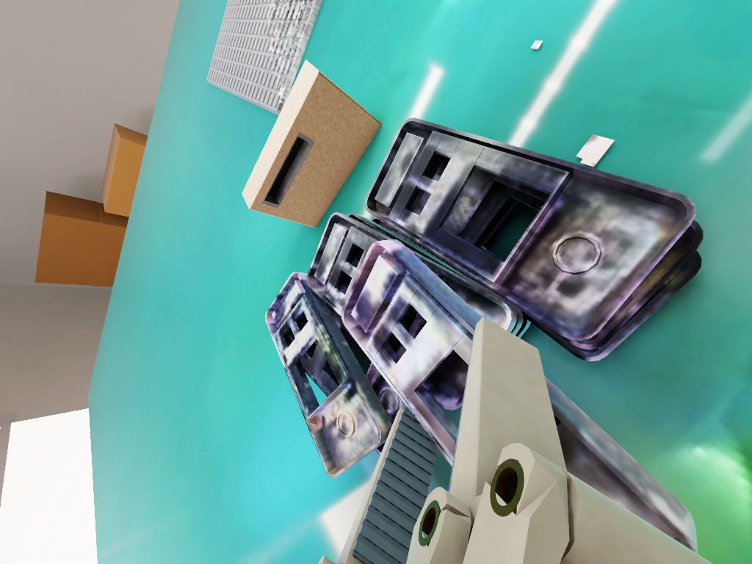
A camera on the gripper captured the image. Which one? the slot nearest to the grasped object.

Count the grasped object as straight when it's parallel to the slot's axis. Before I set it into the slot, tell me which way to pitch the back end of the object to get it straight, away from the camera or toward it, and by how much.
Toward the camera by 3°
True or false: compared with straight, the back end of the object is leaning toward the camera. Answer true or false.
false
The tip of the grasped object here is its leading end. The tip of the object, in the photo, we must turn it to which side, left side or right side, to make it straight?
right
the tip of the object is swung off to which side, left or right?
left
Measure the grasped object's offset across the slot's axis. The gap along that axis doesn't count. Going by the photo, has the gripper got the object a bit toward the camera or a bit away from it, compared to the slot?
A bit toward the camera, 19 mm.
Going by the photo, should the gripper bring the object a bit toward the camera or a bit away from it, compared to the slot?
A bit away from the camera, 19 mm.
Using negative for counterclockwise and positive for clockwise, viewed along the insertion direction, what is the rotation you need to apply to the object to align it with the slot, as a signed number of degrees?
+16°
